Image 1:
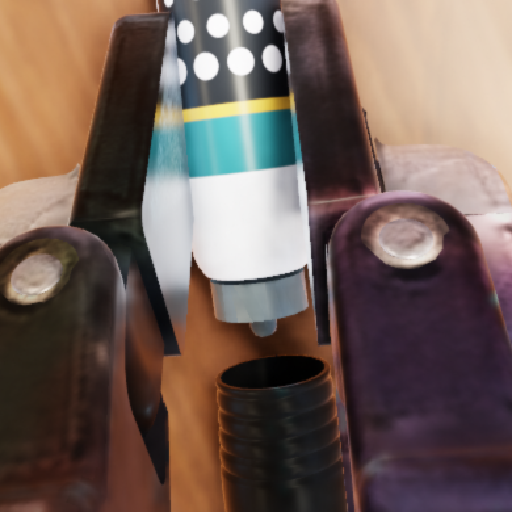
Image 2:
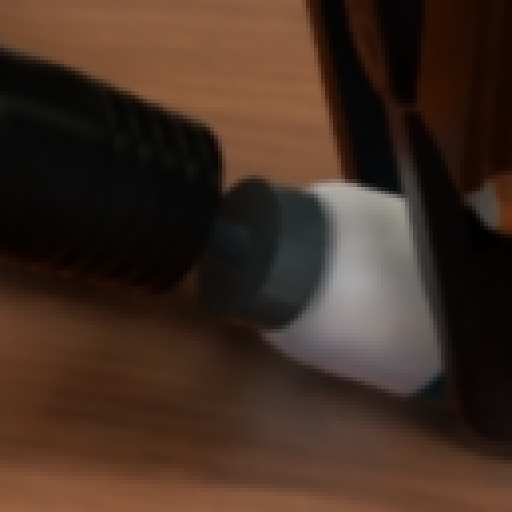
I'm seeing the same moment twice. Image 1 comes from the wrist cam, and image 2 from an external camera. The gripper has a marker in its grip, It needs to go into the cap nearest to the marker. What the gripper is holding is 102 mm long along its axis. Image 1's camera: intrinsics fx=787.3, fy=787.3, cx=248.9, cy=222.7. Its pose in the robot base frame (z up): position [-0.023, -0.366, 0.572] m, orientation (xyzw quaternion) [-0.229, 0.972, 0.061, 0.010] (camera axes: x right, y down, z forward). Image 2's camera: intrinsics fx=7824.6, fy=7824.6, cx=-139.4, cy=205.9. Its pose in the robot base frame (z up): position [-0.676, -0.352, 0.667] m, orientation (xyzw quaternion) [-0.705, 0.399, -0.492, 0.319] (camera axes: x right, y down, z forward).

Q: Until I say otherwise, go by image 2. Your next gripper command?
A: Move the marker 1.5 mm up in the image and 1.1 mm toward the camera. Then guide it straight in.
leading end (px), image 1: (265, 336)
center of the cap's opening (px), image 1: (272, 371)
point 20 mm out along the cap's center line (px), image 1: (254, 224)
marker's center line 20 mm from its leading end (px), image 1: (246, 191)
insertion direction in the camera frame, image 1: [0.12, 0.99, 0.10]
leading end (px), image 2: (202, 236)
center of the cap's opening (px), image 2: (172, 208)
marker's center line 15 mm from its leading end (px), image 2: (344, 280)
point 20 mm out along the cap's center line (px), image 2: (361, 269)
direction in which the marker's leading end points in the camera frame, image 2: [-0.84, -0.25, -0.48]
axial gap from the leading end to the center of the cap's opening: 4.3 mm
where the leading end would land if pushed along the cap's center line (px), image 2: (161, 223)
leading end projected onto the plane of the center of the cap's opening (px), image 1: (269, 367)
